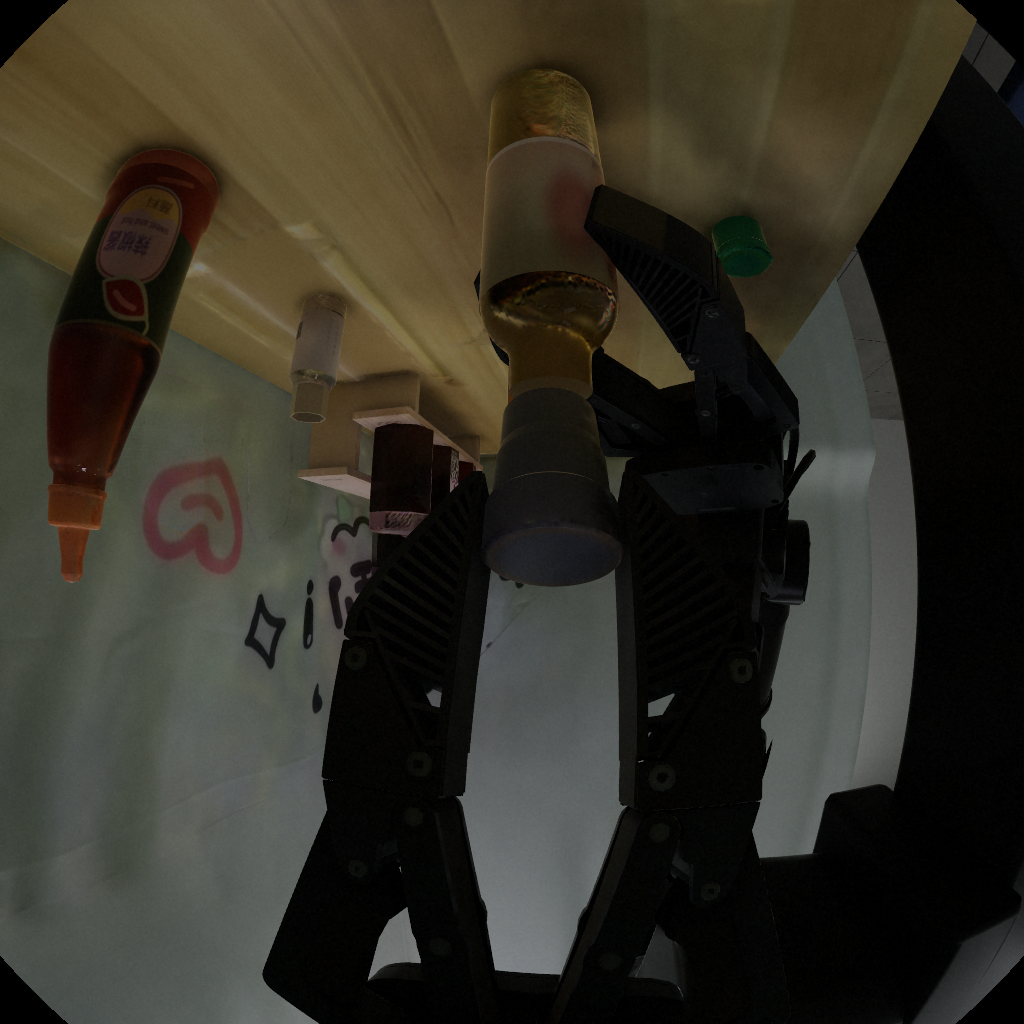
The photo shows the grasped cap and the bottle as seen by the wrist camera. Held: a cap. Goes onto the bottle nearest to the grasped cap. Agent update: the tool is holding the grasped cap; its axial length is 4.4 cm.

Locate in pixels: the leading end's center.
x=549, y=420

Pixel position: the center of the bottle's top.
x=550, y=392

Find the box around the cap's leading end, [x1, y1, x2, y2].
[502, 386, 596, 449]

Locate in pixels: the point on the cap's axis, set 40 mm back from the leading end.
x=550, y=545

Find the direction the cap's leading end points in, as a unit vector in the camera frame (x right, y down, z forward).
[0.04, -0.85, 0.53]

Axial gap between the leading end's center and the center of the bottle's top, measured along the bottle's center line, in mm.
10.3 mm

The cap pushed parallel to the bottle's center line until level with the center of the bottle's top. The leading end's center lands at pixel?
x=549, y=386

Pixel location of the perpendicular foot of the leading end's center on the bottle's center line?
x=551, y=424

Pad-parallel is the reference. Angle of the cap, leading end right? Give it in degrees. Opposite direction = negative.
-1.7

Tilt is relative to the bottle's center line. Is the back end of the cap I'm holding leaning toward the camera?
Yes.

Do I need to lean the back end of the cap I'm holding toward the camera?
No.

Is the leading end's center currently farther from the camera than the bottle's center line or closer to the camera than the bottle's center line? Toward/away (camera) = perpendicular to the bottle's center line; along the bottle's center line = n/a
closer

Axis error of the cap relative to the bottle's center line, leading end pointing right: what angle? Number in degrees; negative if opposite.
-0.2
